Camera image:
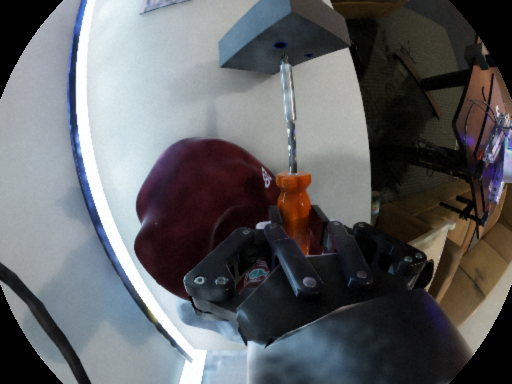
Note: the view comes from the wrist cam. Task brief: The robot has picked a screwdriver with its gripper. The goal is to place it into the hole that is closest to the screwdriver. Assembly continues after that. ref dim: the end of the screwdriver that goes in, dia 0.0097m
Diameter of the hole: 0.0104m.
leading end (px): (284, 53)
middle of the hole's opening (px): (280, 45)
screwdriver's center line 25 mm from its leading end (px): (287, 79)
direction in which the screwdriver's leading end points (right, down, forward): [-0.08, -0.96, -0.28]
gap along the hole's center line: 7 mm
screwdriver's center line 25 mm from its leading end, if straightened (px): (286, 79)
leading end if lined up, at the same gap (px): (281, 52)
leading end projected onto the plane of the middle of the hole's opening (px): (283, 46)
